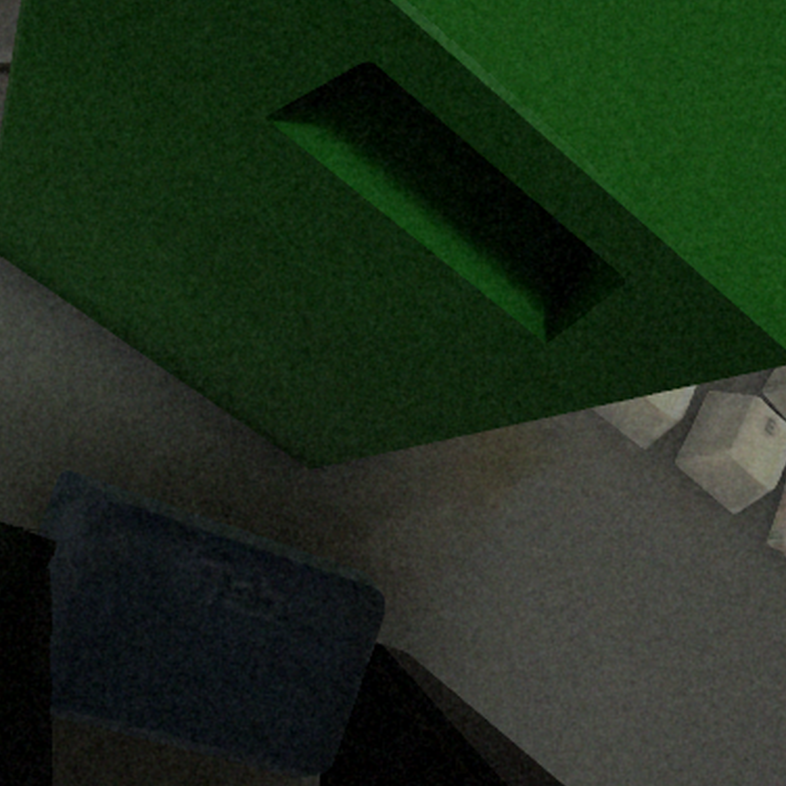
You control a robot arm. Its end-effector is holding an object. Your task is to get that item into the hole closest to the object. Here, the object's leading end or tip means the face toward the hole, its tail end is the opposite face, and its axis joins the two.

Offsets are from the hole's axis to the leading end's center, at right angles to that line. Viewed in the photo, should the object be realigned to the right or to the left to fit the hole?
Right
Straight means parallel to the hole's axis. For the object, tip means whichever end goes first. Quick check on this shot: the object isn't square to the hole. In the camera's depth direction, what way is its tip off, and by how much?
Toward the camera, 13°
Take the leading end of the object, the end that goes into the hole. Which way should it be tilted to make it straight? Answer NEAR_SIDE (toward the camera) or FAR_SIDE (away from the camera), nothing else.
FAR_SIDE
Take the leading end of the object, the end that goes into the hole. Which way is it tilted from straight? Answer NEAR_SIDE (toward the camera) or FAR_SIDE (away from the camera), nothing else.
NEAR_SIDE
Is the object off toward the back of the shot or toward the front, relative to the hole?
Toward the back
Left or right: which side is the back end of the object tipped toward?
Right
